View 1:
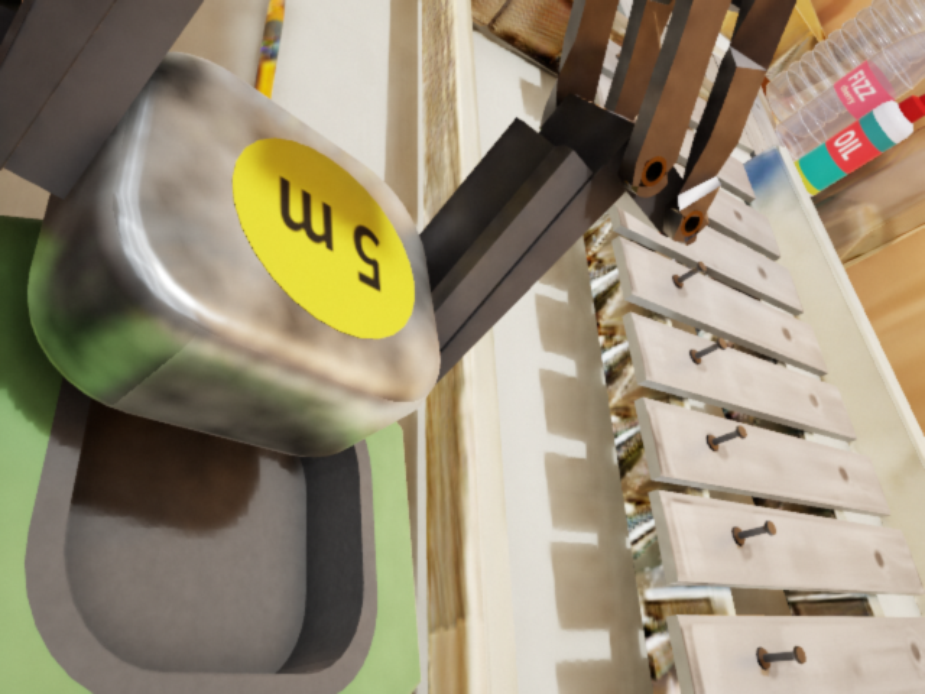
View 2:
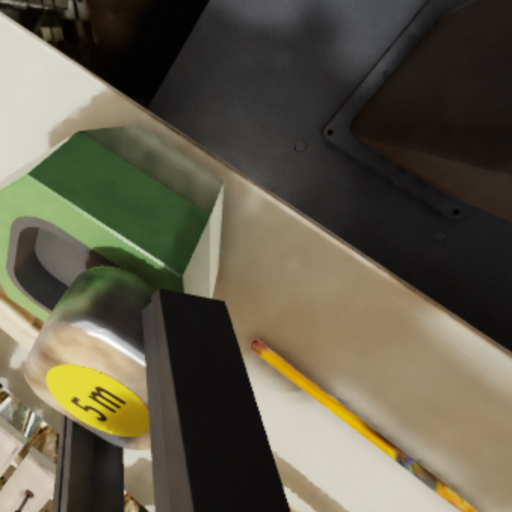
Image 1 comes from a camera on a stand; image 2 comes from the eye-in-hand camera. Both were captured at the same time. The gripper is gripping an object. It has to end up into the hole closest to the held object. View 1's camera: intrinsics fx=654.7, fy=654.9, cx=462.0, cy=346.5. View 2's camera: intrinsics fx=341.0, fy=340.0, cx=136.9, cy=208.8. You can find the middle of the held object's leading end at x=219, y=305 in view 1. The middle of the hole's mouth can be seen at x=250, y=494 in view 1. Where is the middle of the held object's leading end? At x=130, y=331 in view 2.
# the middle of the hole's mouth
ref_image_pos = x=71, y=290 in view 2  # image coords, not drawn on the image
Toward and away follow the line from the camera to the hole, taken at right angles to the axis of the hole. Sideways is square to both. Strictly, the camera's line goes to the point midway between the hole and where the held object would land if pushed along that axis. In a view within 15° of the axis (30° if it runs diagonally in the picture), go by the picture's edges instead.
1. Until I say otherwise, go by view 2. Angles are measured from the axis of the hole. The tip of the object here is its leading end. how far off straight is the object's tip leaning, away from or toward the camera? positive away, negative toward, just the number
+10°
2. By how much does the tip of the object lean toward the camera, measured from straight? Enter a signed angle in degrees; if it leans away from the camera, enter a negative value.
-10°
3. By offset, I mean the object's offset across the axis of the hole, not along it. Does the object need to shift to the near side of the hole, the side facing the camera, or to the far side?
far
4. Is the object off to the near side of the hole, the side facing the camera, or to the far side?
near
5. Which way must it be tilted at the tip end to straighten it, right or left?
right
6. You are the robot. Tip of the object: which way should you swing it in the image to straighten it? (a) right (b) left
a
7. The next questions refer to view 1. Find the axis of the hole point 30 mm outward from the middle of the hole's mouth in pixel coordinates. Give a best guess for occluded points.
x=381, y=448
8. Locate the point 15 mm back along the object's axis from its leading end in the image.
x=269, y=263
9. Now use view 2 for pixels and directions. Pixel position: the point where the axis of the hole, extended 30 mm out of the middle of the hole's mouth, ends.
x=28, y=349
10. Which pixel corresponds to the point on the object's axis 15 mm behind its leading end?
x=115, y=365
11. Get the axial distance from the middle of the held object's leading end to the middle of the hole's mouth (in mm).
9 mm
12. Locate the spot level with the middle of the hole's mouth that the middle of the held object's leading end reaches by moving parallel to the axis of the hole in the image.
x=140, y=312
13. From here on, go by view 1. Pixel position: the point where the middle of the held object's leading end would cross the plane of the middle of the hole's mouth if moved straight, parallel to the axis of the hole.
x=185, y=323
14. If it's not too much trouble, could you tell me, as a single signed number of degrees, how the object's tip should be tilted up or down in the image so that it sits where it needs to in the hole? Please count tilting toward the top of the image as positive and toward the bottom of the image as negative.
+8°
